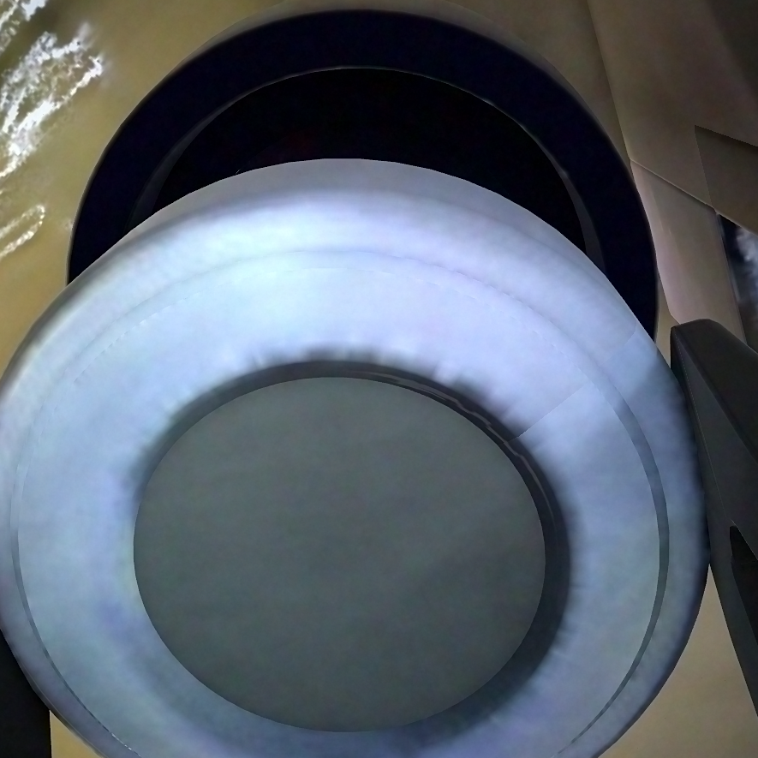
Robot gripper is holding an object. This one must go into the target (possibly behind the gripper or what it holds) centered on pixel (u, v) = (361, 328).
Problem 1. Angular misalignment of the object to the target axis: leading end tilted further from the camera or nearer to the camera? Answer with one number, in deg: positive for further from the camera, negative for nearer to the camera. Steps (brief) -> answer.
If it were straight, the object would be seen about 26° from end-on
It's seen about 28° from end-on
Its back end leans 28 - 26 = 2° further from the camera, so its leading end points nearer to the camera
=> -2

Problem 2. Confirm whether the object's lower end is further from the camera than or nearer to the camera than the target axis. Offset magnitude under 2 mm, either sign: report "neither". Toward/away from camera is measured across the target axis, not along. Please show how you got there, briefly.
Leading end at (348, 485), target at (361, 328)
Gap along the axis ≈ 34.9 mm
Pushed straight in, it lands at (360, 362)
Its miss has a component of 33.7 px further from the camera
Scale that way ≈ 7.55 px/mm
Offset = 33.7 / 7.55 = 4.5 mm
=> further
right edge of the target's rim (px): (606, 354)
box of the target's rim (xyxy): [117, 69, 610, 544]
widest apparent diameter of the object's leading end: 647 px
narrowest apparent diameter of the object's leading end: 576 px
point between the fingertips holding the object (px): (322, 452)
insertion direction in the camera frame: [0.01, -0.36, 0.93]
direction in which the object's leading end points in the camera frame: [0.02, -0.38, 0.92]
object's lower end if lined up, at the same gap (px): (348, 441)
